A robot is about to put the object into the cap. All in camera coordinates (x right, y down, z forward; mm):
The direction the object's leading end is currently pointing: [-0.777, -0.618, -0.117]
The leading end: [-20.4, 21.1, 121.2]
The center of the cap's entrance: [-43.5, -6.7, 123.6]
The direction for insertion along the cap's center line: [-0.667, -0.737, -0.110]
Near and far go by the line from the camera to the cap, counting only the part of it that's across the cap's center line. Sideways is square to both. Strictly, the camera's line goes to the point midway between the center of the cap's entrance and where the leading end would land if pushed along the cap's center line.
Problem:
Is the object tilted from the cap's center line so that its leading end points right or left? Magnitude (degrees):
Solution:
Left, 9°
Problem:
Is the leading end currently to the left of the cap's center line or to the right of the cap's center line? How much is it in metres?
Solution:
Left, 0.0029 m
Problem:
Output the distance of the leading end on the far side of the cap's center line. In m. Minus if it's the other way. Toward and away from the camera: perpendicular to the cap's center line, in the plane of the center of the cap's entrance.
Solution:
-0.0059
